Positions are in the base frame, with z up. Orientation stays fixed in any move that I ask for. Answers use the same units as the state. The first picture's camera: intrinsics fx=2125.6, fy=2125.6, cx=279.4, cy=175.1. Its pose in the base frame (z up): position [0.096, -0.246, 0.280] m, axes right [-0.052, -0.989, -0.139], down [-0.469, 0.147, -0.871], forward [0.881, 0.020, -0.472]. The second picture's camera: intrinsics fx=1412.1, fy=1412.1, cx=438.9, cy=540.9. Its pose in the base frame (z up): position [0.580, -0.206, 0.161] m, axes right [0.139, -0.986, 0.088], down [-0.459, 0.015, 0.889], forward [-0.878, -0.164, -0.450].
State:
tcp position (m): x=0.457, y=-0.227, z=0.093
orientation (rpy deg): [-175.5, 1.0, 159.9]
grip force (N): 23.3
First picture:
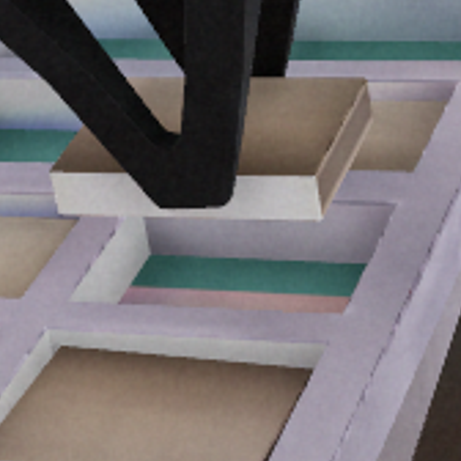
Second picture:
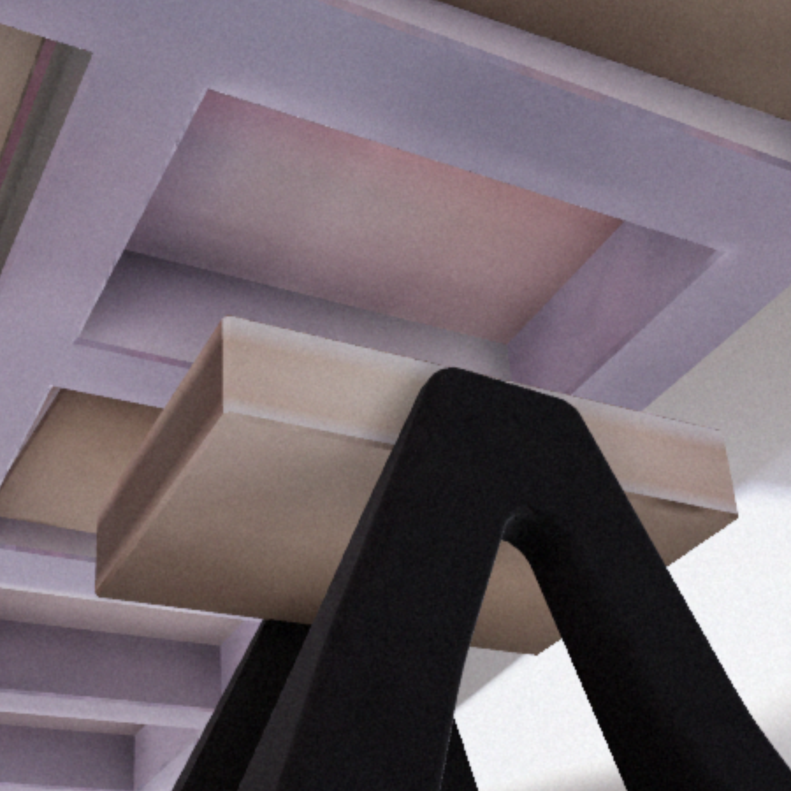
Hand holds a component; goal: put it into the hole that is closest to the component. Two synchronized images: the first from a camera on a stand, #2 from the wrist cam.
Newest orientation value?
[-175.5, 1.0, 159.9]
